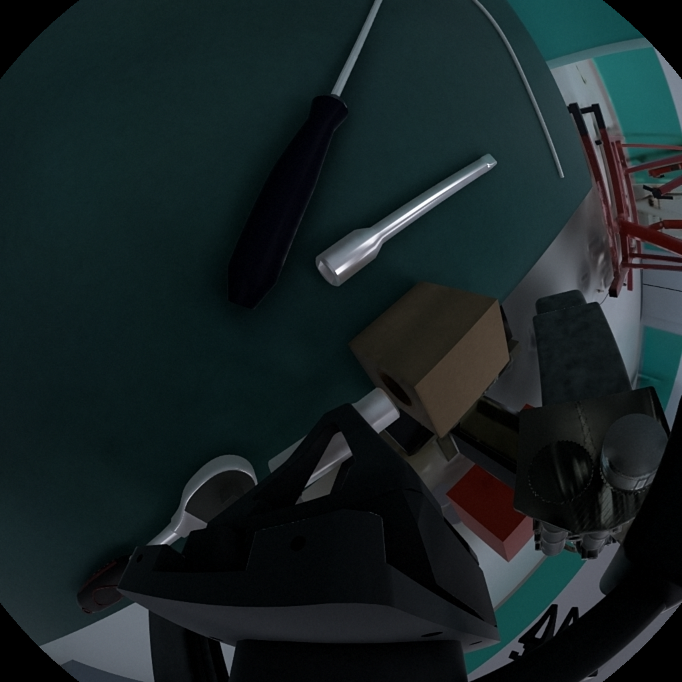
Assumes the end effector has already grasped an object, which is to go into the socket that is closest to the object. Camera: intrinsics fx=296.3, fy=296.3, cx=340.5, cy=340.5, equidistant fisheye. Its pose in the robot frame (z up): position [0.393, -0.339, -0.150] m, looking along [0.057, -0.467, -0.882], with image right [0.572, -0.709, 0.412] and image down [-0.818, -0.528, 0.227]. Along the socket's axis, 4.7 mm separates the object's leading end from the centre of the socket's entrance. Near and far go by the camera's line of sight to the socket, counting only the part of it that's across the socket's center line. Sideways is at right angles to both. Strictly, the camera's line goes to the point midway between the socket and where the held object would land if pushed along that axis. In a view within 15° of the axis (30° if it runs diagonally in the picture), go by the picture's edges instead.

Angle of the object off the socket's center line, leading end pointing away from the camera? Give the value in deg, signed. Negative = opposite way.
-2
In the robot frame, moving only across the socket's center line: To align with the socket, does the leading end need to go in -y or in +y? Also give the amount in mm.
+y, 5.8 mm
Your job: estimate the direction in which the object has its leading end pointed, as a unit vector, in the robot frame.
[0.94, -0.33, 0.09]
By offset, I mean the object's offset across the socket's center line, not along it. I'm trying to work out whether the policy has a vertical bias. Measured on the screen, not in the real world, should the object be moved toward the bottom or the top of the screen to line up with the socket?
Top
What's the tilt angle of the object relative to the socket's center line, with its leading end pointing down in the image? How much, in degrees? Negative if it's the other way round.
6
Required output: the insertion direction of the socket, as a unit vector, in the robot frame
[0.96, -0.28, 0.00]
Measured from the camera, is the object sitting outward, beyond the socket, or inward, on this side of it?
Outward
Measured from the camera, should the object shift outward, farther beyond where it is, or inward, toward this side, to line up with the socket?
Inward
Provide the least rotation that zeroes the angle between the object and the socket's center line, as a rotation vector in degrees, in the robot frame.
[1, 5, 3]
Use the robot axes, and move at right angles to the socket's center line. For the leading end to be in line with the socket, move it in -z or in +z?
+z
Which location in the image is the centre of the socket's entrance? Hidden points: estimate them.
[395, 389]
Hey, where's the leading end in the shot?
[389, 401]
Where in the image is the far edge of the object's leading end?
[387, 402]
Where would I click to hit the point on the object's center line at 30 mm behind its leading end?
[338, 438]
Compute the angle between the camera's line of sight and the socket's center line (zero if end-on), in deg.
78°
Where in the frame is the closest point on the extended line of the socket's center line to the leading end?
[388, 396]
